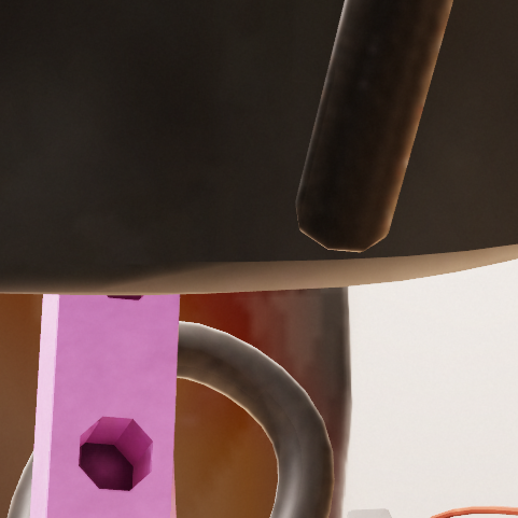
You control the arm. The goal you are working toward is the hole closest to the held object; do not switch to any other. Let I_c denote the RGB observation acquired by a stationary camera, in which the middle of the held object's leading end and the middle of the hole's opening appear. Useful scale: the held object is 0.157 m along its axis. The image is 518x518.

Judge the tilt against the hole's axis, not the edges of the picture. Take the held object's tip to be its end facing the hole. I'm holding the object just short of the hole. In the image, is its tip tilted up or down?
Down
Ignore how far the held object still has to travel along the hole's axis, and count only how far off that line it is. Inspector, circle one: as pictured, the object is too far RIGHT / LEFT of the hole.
Right
